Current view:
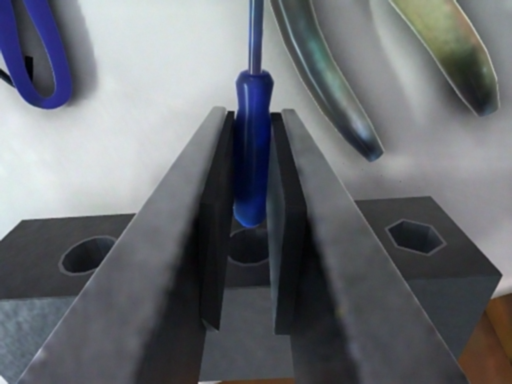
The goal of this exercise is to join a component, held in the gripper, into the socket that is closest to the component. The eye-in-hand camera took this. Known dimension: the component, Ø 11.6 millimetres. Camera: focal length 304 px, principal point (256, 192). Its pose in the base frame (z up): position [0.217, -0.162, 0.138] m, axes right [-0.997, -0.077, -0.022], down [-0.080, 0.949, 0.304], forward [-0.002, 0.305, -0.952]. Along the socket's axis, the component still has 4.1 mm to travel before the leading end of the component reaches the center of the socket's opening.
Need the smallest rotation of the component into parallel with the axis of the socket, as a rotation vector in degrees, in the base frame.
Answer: [8, 3, 5]

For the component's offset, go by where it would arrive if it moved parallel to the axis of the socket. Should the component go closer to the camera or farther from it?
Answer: Closer

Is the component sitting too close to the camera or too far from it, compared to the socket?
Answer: Too far

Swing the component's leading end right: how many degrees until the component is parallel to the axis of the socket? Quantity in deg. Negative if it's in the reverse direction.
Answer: +4.8

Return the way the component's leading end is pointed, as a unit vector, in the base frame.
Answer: [-0.03, 0.92, -0.39]

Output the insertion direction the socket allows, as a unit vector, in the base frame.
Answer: [-0.13, 0.96, -0.25]

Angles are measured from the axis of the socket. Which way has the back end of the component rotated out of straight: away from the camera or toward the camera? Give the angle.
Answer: Toward the camera, 9.1°

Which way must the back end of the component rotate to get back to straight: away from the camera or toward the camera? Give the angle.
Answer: Away from the camera, 9.1°
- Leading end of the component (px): (250, 218)
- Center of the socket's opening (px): (250, 245)
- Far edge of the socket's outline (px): (249, 228)
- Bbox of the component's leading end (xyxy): [236, 209, 264, 229]
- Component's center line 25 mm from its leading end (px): (252, 159)
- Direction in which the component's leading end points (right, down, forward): [-0.03, 0.76, 0.65]
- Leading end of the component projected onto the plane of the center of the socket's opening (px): (251, 228)
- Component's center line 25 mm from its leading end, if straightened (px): (244, 153)
